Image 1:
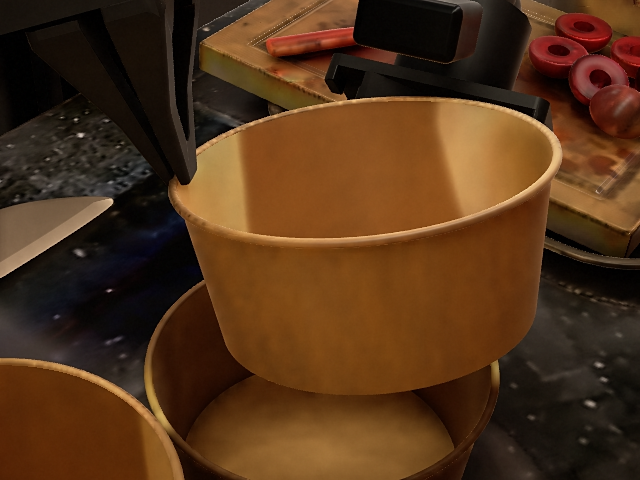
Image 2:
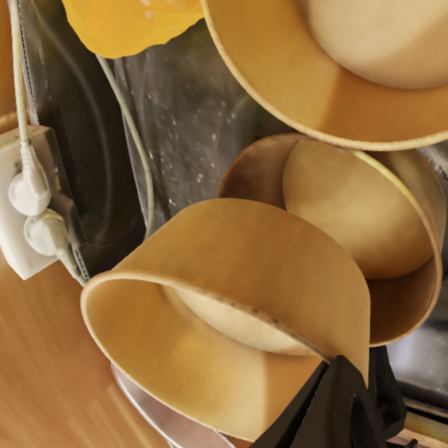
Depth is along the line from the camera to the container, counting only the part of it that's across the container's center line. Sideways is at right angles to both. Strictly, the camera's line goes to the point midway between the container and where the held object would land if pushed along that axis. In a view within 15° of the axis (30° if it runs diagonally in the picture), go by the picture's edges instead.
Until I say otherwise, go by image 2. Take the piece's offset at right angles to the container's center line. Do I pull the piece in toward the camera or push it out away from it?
Pull it in toward the camera, 18.6 mm.

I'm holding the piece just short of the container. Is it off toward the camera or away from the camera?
It's off away from the camera.

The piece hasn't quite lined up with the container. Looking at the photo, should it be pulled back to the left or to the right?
It should be pulled back to the right.

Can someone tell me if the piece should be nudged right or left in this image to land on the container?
It should be nudged right.

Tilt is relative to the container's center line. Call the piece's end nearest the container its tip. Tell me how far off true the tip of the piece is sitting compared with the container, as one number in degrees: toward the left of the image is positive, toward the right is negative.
15°

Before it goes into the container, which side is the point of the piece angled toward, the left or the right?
It's angled toward the left.
